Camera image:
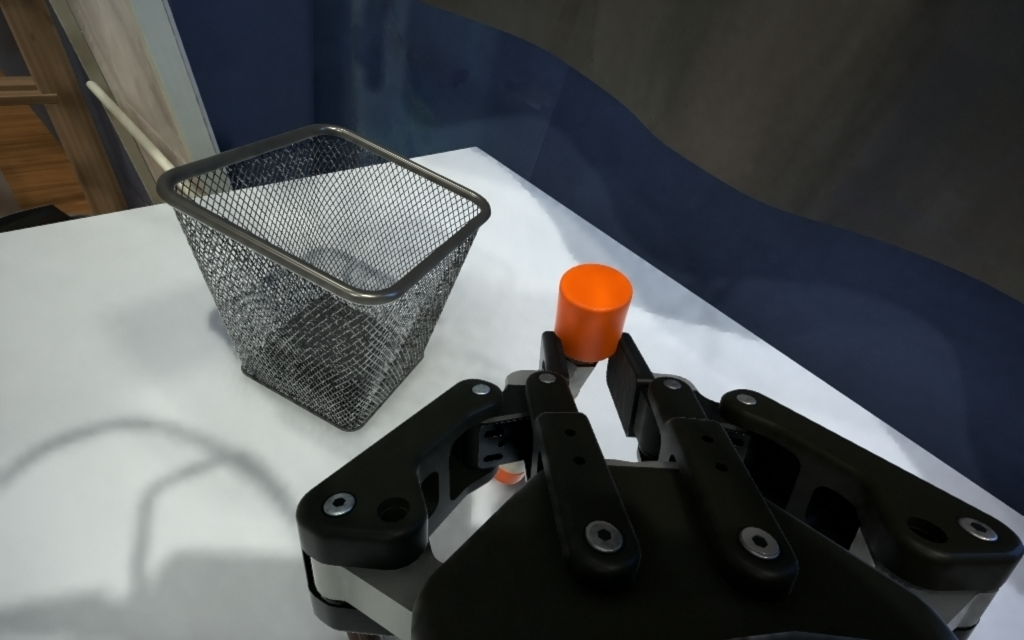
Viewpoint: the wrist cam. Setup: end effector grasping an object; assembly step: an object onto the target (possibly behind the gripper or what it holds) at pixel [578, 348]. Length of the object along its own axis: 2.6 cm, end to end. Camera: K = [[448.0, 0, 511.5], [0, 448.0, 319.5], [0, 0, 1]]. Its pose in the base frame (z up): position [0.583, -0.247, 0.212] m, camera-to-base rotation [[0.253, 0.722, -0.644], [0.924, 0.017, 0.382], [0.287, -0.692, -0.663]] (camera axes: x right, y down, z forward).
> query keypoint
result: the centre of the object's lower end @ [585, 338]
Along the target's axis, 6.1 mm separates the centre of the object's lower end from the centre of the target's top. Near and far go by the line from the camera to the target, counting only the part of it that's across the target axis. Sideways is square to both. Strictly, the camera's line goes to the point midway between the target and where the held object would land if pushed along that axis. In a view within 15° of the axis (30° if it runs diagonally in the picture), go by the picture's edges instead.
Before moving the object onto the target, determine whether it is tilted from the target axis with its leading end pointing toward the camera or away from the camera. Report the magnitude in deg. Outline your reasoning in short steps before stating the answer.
Leading end at [585, 338]
20 mm back along its center line: [593, 299]
If it were straight, that would be at [608, 299]
The difference has a component of 4.9 px toward the camera
At about 1.65 px/mm, that's 4.9 / 1.65 = 3.0 mm
Its top leans asin(3.0 / 20) = 9° that way, so its leading end points away from the camera
So: away, 9°
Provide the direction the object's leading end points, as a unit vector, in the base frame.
[0.05, 0.27, -0.96]
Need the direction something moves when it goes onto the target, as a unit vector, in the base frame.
[0.00, 0.00, -1.00]
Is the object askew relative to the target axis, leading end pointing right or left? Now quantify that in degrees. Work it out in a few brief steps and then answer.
Leading end at [585, 338]
20 mm back along its center line: [593, 299]
If it were straight, that would be at [608, 299]
The difference has a component of 13.5 px left
At about 2.93 px/mm, that's 13.5 / 2.93 = 4.6 mm
Its top leans asin(4.6 / 20) = 13° that way, so its leading end points right
So: right, 13°
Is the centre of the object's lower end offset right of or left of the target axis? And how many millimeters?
right, 0.3 mm
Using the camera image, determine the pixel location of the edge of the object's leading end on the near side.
[574, 360]
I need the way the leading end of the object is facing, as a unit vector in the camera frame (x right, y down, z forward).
[-0.02, 0.71, 0.71]
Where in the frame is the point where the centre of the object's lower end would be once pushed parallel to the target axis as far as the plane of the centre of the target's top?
[579, 349]
